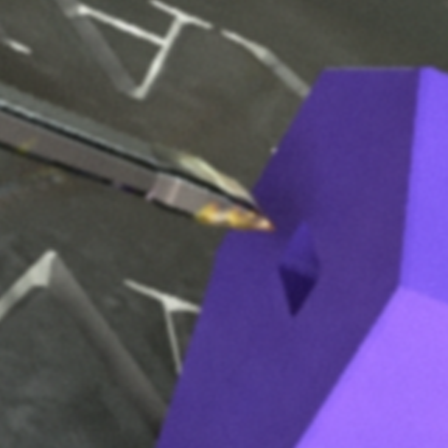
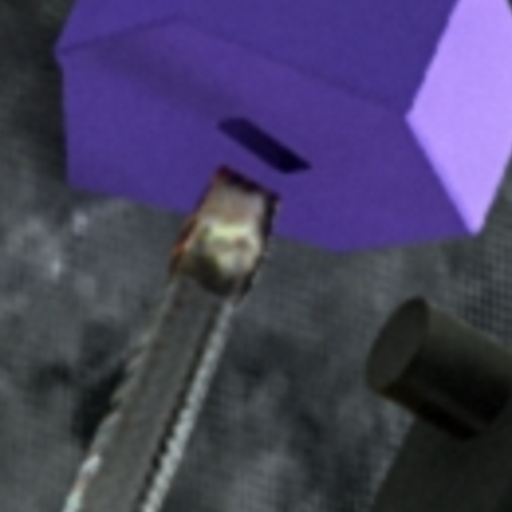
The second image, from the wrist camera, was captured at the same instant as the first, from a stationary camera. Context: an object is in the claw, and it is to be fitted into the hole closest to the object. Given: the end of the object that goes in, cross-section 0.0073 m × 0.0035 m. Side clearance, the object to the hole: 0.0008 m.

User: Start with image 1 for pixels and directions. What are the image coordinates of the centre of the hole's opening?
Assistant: (299, 267)
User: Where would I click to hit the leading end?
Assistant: (264, 214)
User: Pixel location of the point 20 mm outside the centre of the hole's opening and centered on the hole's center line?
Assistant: (85, 185)
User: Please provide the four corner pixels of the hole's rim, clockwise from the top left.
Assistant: (305, 216), (322, 272), (292, 320), (276, 263)
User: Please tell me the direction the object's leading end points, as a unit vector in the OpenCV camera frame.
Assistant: [0.88, 0.27, 0.38]
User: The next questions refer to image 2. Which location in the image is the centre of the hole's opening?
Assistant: (262, 145)
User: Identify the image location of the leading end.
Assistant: (251, 180)
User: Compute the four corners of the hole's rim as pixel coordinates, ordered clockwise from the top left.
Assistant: (209, 123), (242, 116), (315, 168), (282, 174)
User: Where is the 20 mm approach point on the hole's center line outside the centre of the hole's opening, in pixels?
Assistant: (175, 342)
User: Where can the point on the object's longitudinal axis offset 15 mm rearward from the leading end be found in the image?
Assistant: (186, 332)
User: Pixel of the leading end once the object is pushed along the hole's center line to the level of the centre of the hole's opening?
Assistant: (271, 135)
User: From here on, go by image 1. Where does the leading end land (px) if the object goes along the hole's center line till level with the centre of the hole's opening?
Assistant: (313, 233)
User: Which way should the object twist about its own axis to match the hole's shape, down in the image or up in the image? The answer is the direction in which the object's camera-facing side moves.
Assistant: down
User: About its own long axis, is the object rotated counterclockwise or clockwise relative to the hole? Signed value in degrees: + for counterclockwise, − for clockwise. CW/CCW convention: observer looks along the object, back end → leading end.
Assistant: 10
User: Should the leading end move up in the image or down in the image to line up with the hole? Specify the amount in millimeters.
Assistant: 3.1 mm down
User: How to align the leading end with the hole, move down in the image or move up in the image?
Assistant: down
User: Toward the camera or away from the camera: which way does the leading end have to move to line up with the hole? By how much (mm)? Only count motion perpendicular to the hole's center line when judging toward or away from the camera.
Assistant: 0.1 mm away
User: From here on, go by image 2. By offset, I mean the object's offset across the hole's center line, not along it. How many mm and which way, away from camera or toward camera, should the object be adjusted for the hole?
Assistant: 3.0 mm away from the camera.
